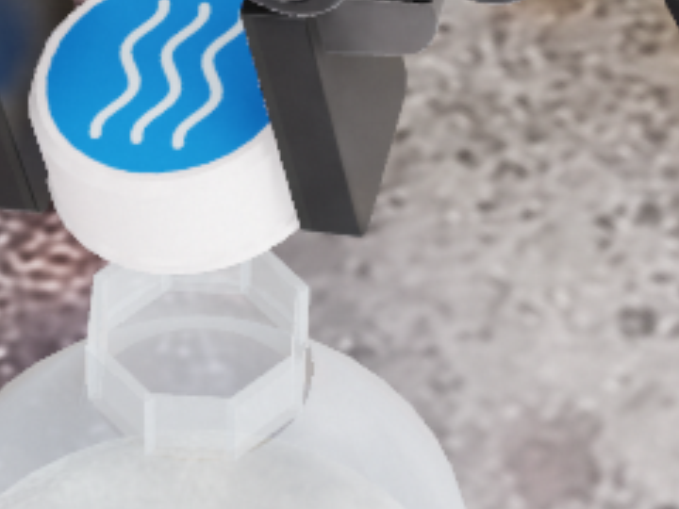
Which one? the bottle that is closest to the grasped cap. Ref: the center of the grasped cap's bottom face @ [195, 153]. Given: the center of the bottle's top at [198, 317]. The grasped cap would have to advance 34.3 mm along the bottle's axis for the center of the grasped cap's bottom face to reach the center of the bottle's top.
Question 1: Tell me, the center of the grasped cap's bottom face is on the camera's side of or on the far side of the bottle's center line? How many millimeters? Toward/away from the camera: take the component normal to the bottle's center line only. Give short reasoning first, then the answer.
Lower end at [195, 153], bottle at [198, 317]
Gap along the axis ≈ 34.3 mm
Pushed straight on, it lands at [196, 340]
Its miss has a component of 23.1 px towards the camera
Scale that way ≈ 7.27 px/mm
Offset = 23.1 / 7.27 = 3.2 mm
Final answer: Camera's side, 3.2 mm

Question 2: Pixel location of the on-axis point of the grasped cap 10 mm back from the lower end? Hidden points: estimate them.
[177, 95]

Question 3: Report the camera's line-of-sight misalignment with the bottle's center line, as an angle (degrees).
35 deg

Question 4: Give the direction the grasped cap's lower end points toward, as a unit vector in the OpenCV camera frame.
[0.15, 0.62, 0.77]
